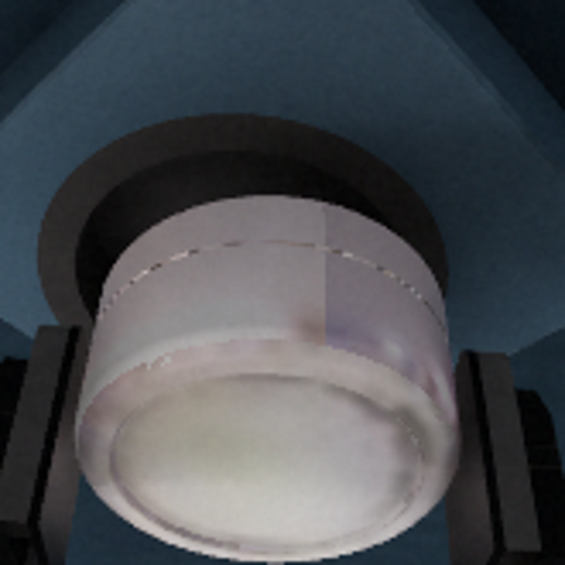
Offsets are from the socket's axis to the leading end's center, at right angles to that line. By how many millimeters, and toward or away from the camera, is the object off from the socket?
6.2 mm toward the camera.
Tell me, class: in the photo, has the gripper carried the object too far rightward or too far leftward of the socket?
It has carried it too far rightward.
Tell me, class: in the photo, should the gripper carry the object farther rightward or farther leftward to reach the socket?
It should carry it farther leftward.
